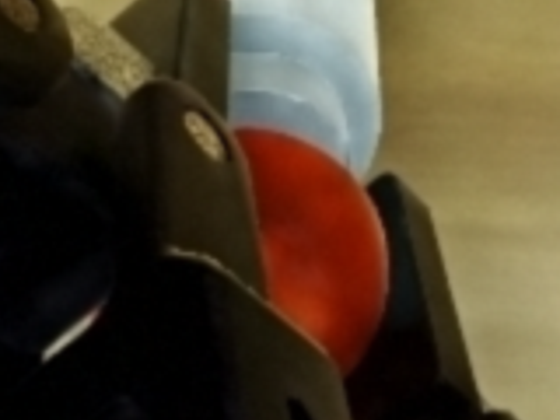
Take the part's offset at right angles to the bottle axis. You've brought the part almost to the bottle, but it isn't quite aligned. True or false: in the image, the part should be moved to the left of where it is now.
False

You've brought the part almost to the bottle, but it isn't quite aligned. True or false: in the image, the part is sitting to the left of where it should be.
True

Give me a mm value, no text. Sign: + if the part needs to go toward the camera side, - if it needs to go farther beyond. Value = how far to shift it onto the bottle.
-1.6

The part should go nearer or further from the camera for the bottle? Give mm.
Further, 1.6 mm.

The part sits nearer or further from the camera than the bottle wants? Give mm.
Nearer, 1.6 mm.
